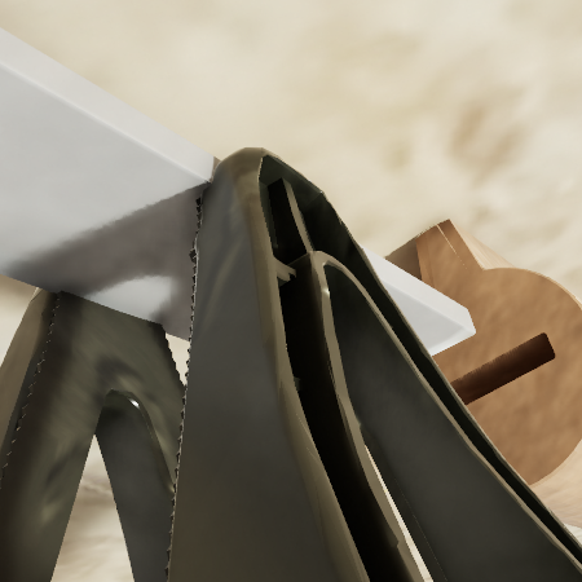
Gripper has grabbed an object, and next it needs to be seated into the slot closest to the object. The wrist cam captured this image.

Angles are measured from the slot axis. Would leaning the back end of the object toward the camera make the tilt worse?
Yes
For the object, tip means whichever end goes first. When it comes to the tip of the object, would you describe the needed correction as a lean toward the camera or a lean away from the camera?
Toward
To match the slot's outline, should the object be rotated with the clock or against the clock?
against
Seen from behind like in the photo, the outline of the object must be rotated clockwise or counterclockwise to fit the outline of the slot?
counterclockwise
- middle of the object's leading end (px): (406, 354)
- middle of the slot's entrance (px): (489, 377)
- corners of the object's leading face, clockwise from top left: (339, 373), (468, 308), (478, 334), (346, 399)
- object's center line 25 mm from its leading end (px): (309, 309)
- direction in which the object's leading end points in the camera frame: [0.54, 0.33, 0.77]
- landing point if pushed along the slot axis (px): (481, 390)
